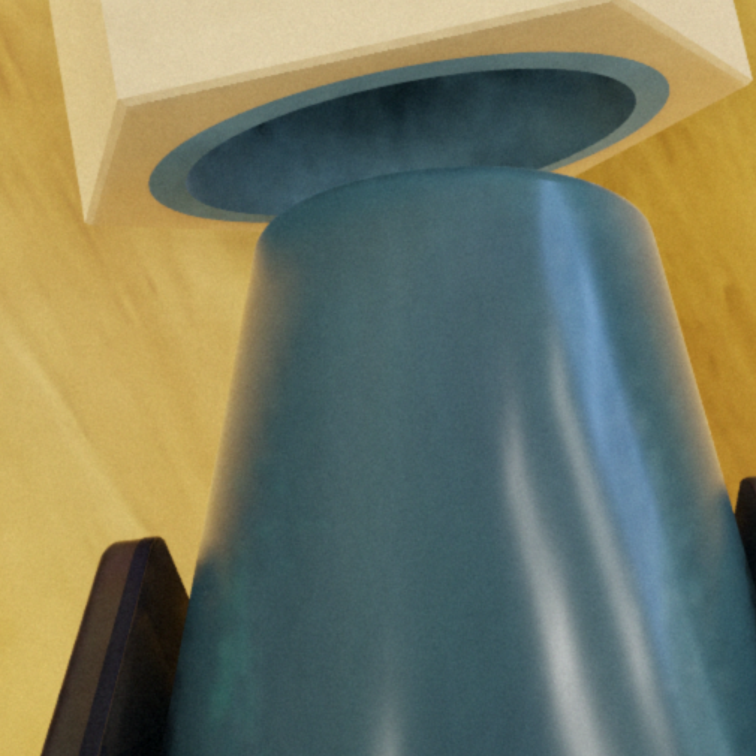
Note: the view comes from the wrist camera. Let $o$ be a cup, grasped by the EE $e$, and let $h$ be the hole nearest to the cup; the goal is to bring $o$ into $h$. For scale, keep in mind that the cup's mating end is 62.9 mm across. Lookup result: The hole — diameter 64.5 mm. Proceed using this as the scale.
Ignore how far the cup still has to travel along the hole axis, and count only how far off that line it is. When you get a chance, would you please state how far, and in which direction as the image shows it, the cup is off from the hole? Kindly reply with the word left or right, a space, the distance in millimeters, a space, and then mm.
right 2.9 mm
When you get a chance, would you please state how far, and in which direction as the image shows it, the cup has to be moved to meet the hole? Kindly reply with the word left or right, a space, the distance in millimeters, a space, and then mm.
left 2.9 mm
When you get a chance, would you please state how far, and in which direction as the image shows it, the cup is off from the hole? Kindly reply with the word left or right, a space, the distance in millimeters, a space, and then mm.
right 2.9 mm
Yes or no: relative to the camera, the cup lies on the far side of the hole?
No
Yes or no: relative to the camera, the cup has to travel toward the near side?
No
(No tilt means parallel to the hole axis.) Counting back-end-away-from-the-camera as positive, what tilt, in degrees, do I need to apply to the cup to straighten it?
13 degrees
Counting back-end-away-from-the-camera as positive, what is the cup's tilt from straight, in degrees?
-13 degrees
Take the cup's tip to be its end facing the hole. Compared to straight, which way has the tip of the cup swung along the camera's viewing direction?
Away from the camera
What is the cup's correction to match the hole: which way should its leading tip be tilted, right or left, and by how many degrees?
Left, 8 degrees
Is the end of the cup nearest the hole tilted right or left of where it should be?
right
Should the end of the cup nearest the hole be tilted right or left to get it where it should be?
left
